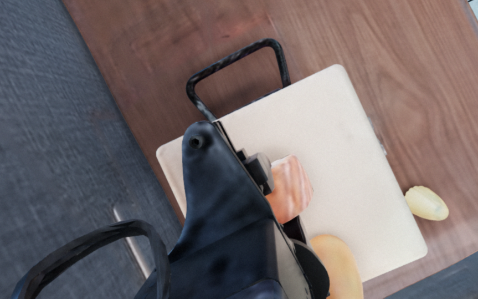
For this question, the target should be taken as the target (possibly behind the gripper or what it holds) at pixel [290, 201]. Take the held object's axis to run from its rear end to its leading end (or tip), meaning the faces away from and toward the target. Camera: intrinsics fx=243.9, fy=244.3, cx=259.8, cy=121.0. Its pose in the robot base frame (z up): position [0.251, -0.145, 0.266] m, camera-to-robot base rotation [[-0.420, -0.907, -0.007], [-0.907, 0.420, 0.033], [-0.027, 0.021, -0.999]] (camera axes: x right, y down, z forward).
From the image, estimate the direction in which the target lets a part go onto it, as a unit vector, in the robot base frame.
[0.00, 0.00, -1.00]
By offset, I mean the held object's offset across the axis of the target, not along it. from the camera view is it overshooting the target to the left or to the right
to the left
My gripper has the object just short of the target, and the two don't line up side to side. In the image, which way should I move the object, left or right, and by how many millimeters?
Right, 11.8 mm
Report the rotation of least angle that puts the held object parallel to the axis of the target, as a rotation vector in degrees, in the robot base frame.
[1, 0, 0]
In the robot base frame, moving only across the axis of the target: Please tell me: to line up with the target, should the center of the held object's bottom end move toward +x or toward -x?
-x
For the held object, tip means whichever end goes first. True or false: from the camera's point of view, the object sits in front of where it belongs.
True
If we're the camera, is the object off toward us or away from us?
toward us
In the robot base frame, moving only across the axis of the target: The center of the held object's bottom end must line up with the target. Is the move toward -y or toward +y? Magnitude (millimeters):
7.5 mm -y
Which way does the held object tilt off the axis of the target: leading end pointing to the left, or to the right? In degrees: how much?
1° right
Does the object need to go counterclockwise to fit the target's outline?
No
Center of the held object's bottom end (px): [269, 189]
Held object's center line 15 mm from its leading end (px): [270, 196]
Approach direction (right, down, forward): [0.03, -0.02, 1.00]
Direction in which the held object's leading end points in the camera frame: [0.04, -0.02, 1.00]
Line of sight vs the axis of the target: 20°
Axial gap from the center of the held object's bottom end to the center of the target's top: 14.4 mm
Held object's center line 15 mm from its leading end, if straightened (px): [270, 196]
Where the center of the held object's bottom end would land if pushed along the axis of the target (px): [269, 182]
